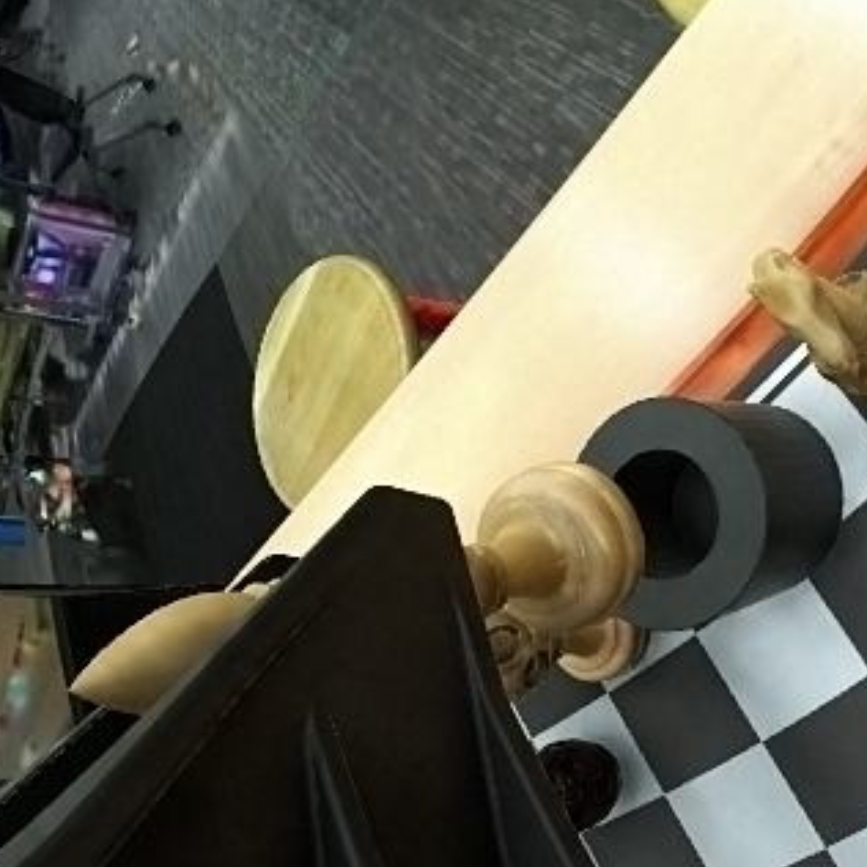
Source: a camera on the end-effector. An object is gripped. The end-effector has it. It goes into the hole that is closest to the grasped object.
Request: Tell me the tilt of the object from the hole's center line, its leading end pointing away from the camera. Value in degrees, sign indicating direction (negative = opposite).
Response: 2.9
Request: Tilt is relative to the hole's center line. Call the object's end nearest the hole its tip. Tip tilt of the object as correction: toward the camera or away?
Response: As correction, the tip should be tilted 2.9° toward the camera.
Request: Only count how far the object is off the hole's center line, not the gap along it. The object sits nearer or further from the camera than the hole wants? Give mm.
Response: Nearer, 11.9 mm.
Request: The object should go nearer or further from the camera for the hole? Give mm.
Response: Further, 11.9 mm.
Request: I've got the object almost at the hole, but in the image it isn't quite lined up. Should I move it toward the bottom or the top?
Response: top
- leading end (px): (572, 542)
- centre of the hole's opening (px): (658, 515)
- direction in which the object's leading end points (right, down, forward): [0.69, 0.06, 0.72]
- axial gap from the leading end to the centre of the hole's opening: 48.8 mm
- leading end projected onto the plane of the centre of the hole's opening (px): (704, 521)
